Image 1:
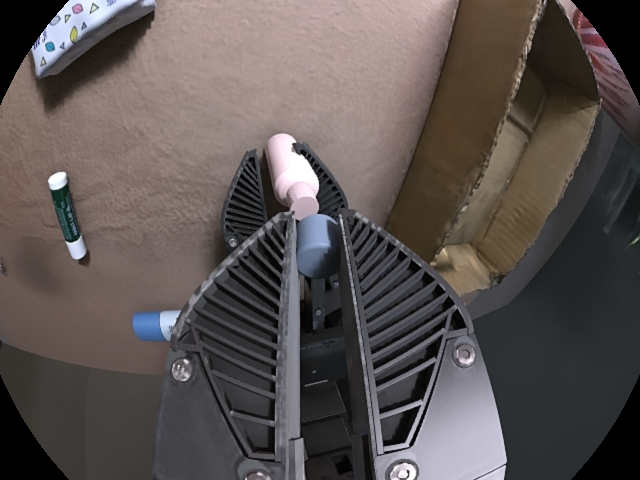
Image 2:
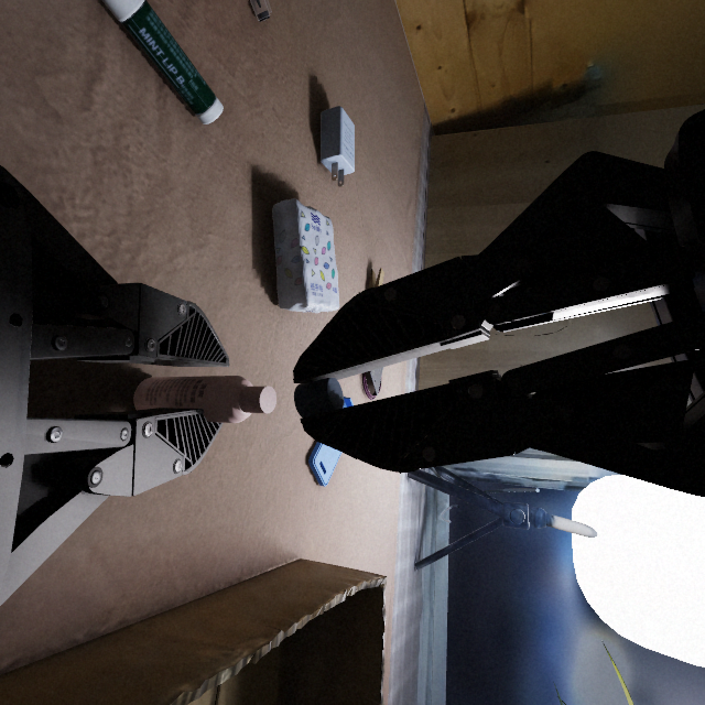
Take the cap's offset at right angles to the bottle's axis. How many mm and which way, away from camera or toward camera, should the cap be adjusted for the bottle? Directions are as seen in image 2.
2 mm toward the camera.
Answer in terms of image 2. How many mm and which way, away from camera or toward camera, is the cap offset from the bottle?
2 mm away from the camera.
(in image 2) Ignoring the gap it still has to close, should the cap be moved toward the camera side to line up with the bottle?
Yes
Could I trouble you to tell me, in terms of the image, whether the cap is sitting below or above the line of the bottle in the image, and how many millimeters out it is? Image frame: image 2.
Below, 1 mm
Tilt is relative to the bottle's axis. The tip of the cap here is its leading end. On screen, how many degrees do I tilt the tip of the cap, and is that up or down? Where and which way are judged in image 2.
13°, up
